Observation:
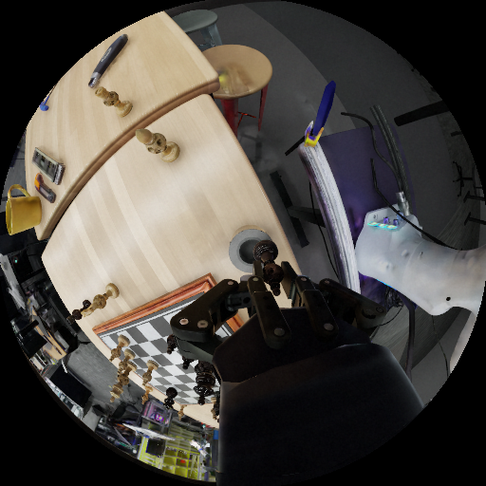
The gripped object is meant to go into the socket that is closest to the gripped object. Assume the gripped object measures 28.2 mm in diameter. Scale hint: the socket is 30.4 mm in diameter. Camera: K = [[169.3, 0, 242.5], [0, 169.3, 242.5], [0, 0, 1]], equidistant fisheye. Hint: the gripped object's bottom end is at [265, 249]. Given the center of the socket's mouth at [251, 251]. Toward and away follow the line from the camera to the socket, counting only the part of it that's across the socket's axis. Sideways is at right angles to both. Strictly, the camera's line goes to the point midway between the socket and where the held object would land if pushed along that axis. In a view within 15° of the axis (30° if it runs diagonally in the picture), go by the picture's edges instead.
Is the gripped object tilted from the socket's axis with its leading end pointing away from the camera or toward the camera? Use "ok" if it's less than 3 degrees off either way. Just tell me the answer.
toward
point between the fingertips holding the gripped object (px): [270, 269]
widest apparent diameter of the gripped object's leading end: 24 px
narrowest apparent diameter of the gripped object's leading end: 20 px
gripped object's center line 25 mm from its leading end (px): [268, 262]
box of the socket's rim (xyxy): [239, 239, 264, 263]
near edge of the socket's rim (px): [247, 240]
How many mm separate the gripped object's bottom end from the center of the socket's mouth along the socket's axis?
Hard to tell at this size: roughly 0 to 13 mm. A closer look would settle it.
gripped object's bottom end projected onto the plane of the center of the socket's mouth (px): [264, 248]
